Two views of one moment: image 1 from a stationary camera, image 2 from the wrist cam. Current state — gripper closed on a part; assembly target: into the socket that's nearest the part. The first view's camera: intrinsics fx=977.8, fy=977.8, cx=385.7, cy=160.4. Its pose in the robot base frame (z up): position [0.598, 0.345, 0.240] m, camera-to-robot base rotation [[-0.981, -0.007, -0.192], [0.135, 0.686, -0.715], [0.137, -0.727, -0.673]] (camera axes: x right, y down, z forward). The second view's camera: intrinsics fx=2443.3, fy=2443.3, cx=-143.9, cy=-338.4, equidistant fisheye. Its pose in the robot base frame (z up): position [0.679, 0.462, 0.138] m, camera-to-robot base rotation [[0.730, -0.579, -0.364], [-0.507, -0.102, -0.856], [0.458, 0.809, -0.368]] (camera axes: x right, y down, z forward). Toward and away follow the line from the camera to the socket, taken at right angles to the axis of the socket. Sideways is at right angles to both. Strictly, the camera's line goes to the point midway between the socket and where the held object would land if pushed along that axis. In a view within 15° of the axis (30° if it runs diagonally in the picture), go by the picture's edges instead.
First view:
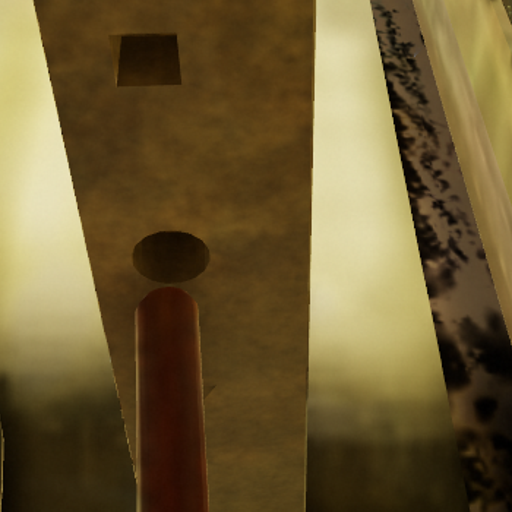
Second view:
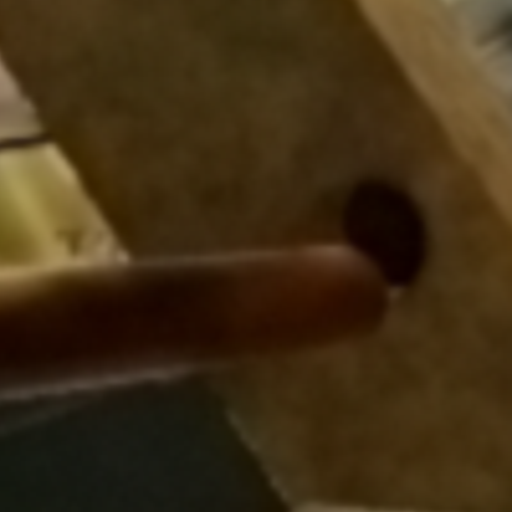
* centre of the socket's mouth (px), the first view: (171, 257)
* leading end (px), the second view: (350, 296)
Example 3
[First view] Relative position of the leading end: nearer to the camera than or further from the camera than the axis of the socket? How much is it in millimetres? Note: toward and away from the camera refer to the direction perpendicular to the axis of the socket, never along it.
4.7 mm nearer
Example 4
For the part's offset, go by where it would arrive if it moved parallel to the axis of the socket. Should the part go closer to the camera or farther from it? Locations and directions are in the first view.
Farther
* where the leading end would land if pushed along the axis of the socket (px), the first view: (168, 237)
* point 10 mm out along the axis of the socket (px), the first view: (169, 308)
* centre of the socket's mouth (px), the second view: (365, 238)
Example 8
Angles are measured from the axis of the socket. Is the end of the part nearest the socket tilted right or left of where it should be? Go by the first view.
left
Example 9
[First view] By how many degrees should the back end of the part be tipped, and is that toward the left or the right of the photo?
3°, toward the left.
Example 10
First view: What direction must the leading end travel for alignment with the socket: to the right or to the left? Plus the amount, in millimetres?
0.4 mm right
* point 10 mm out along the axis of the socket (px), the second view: (330, 250)
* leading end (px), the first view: (166, 300)
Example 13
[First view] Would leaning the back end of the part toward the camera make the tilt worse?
No
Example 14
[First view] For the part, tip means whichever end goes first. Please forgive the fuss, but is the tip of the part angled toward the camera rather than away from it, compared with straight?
Yes
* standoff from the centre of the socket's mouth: 12.2 mm
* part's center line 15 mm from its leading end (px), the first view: (169, 395)
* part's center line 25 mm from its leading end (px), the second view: (221, 314)
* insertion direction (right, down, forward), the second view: [0.51, 0.10, 0.86]
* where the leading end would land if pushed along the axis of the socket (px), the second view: (392, 279)
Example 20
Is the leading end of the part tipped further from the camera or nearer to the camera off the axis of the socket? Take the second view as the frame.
nearer
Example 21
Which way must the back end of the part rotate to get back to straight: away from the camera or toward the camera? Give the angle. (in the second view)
Toward the camera, 4°
